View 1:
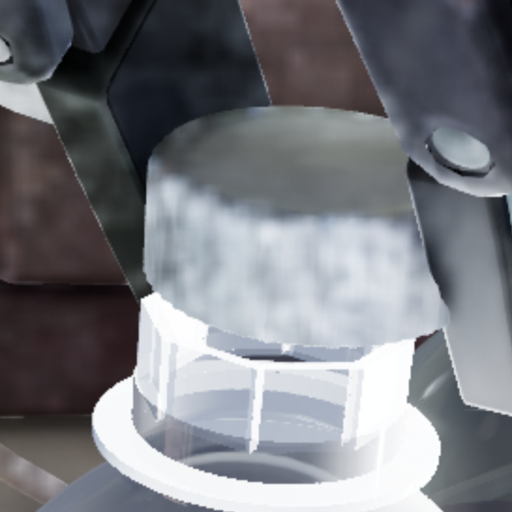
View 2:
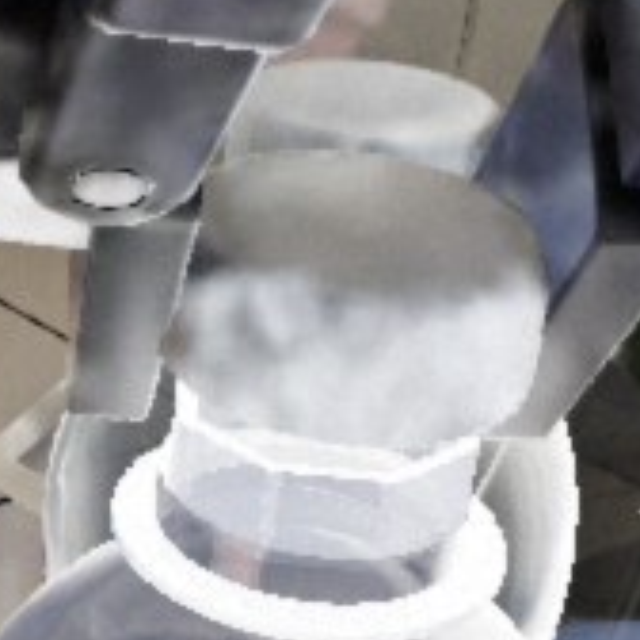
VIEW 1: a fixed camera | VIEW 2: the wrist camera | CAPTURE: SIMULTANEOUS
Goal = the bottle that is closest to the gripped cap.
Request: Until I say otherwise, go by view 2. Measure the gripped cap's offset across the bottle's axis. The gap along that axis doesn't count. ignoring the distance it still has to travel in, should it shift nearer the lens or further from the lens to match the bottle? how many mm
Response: nearer the lens, 3.7 mm
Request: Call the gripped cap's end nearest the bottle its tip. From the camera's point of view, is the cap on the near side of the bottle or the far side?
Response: The far side.
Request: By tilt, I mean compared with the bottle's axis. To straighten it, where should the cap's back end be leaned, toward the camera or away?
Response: It should be leaned away from the camera.
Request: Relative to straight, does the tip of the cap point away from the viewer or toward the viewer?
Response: away
